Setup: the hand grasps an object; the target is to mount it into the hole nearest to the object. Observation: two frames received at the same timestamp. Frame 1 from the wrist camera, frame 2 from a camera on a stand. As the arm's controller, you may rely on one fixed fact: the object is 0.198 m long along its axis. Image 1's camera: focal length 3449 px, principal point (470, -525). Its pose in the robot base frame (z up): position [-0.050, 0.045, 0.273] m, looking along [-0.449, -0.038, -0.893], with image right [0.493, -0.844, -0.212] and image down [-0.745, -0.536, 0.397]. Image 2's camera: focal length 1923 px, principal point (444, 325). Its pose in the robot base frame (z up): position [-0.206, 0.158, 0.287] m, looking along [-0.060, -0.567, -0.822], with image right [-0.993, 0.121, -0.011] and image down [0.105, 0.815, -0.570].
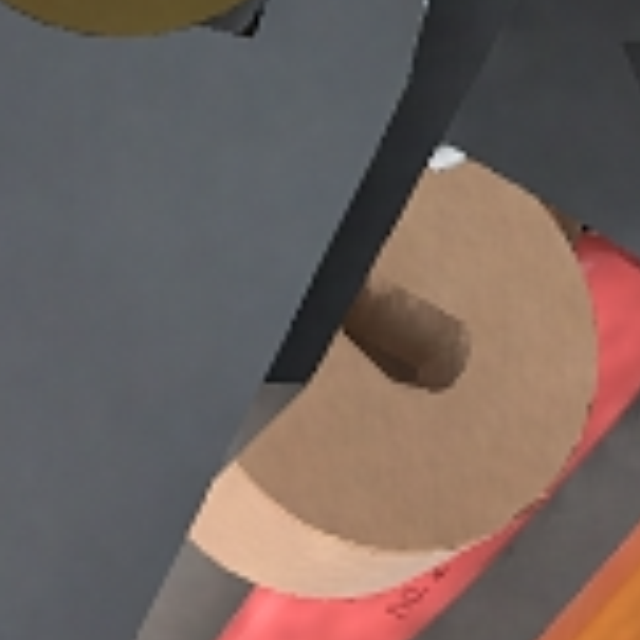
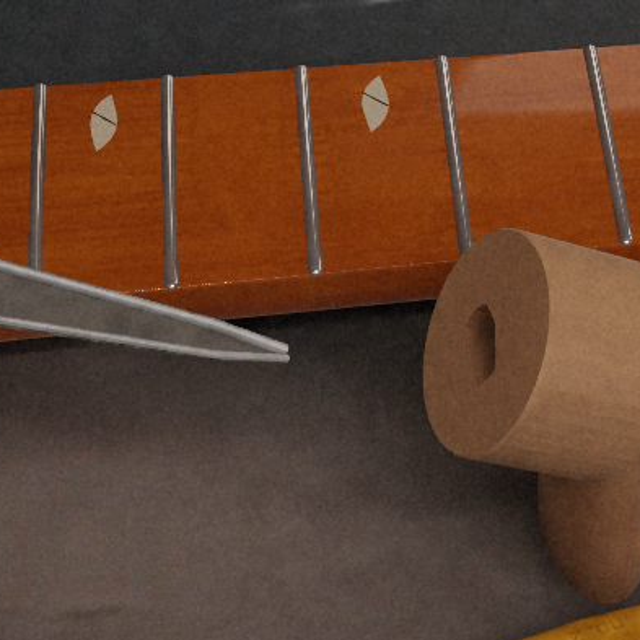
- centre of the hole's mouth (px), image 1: (397, 334)
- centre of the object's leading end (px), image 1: (430, 157)
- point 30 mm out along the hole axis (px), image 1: (511, 244)
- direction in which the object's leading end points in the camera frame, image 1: [-0.23, 0.41, 0.88]
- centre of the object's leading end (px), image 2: (287, 353)
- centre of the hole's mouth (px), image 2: (483, 341)
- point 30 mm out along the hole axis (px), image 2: (300, 299)
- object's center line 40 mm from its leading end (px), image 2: (11, 292)
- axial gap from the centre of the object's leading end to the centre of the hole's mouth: 32 mm
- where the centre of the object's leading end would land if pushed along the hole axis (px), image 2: (485, 396)
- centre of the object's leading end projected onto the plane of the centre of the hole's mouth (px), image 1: (317, 262)
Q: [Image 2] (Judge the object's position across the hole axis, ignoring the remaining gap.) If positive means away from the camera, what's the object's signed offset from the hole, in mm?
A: -4 mm
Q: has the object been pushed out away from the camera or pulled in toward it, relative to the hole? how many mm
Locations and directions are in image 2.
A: pulled in toward the camera, 4 mm
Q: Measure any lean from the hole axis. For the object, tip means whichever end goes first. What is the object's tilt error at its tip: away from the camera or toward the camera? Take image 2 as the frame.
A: The tip is off by 4° away from the camera.
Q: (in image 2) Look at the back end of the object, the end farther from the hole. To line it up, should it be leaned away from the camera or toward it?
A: Away
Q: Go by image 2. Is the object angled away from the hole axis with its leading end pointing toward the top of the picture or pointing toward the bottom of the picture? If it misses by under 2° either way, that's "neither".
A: neither
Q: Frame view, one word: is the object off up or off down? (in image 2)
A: down
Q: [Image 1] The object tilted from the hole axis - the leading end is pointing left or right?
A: right
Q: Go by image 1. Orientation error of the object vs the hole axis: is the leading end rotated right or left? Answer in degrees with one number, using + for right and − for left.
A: +4
